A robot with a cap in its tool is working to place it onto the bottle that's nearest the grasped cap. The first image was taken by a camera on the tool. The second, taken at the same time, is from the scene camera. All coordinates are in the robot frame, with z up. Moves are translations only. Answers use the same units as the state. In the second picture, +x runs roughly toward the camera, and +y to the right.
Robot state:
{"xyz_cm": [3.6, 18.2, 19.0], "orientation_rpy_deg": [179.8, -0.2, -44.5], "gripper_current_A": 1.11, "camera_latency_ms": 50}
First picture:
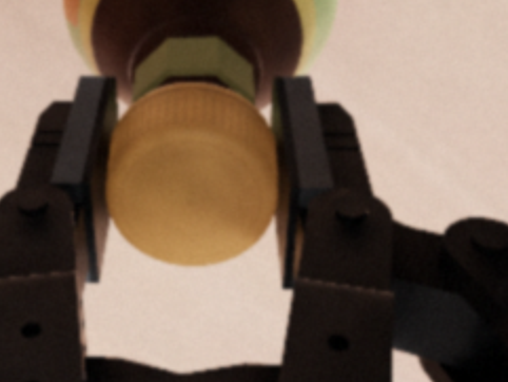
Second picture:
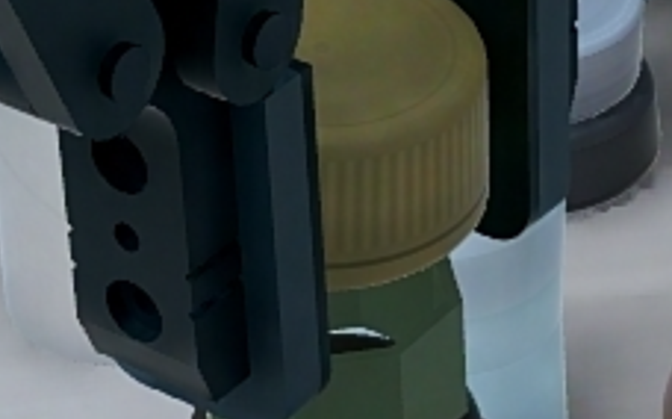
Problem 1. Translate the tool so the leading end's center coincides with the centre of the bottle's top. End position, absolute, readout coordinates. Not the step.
[3.6, 18.2, 17.9]
